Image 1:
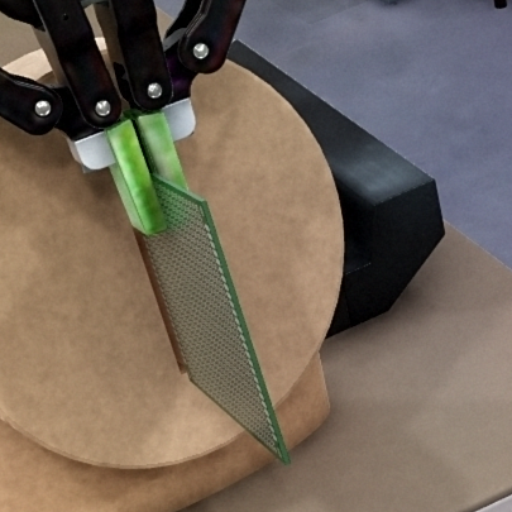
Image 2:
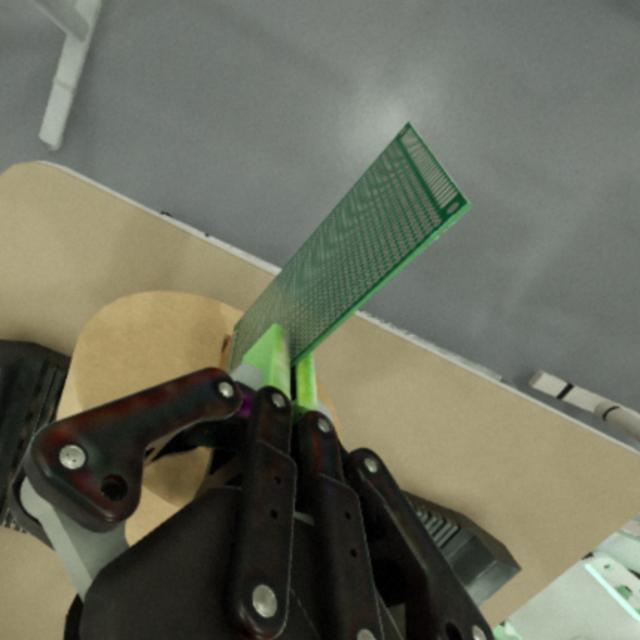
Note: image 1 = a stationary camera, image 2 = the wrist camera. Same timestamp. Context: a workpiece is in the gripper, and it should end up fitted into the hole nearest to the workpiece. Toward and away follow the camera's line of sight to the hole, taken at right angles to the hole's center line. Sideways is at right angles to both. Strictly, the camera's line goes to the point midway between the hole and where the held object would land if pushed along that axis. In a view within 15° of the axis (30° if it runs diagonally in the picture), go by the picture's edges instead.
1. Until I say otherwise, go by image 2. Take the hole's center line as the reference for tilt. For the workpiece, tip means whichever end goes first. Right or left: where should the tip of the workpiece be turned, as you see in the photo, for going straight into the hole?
right
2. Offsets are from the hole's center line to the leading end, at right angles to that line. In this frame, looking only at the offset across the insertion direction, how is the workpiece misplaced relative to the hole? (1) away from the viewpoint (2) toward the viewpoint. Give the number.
1
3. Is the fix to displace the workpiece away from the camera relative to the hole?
No
